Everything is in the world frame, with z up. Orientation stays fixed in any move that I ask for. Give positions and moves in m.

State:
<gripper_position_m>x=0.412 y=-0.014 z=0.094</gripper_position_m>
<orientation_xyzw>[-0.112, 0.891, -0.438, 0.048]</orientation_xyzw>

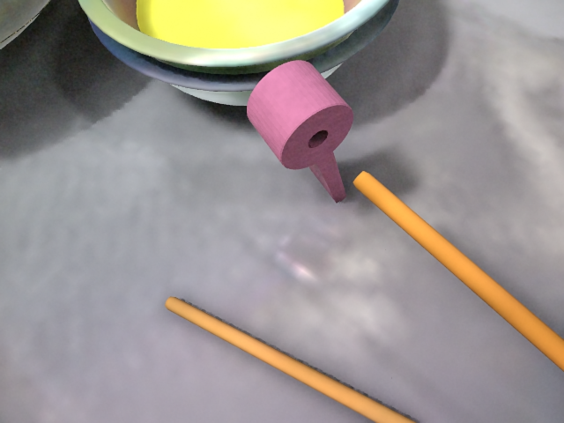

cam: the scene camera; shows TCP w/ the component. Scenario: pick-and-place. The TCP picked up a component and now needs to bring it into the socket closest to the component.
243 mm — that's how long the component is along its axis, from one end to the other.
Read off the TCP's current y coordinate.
-0.014
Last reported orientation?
[-0.112, 0.891, -0.438, 0.048]
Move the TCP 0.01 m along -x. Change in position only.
x=-0.010 y=0.000 z=0.000
